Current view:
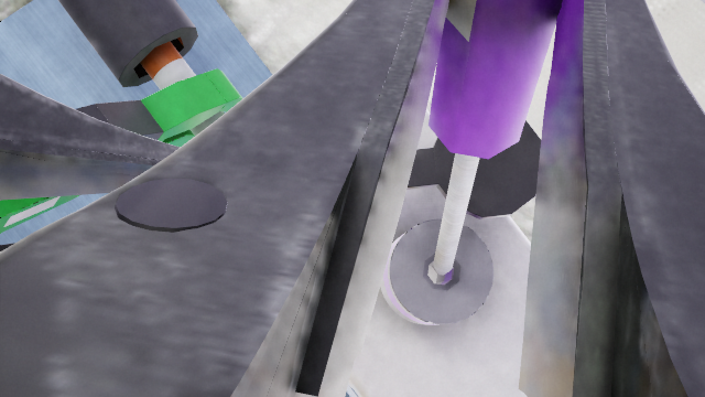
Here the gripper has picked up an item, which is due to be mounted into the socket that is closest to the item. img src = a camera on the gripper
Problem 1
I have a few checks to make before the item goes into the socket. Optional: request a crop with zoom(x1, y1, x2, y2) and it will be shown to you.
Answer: zoom(370, 200, 490, 320)
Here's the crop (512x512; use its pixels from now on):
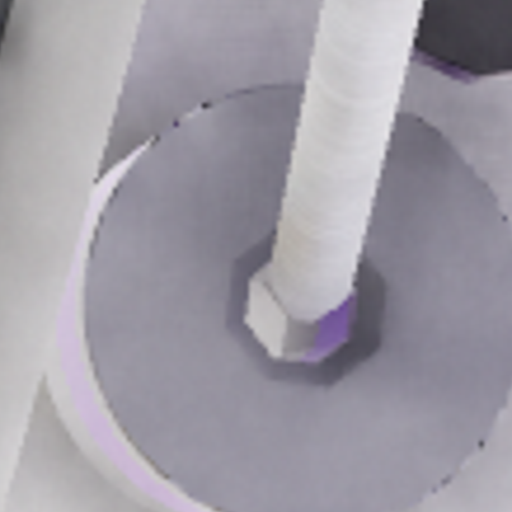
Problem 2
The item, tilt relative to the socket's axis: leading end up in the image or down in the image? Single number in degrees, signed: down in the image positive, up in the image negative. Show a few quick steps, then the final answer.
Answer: Leading end at (305,302)
30 mm back along its center line: (355,78)
If it were straight, that would be at (409,266)
The difference has a component of 191.1 px up in the image
At about 18.56 px/mm, that's 191.1 / 18.56 = 10.3 mm
Its rear end leans asin(10.3 / 30) = 20° that way, so its leading end points down in the image
=> 20
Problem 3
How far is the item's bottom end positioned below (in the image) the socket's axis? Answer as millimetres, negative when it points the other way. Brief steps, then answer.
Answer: Leading end at (305,302), socket at (306,305)
Gap along the axis ≈ 2.3 mm
Pushed straight in, it lands at (298,305)
Its miss has a component of 0.2 px up in the image
Scale that way ≈ 16.14 px/mm
Offset = 0.2 / 16.14 = 0.0 mm
=> 0.0
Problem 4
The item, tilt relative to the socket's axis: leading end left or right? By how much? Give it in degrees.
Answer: right, 4°
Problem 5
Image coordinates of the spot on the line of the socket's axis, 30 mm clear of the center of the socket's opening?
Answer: (410,270)
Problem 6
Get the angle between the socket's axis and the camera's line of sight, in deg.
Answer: 11°
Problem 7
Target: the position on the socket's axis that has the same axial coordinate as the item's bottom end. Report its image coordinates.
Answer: (313,303)
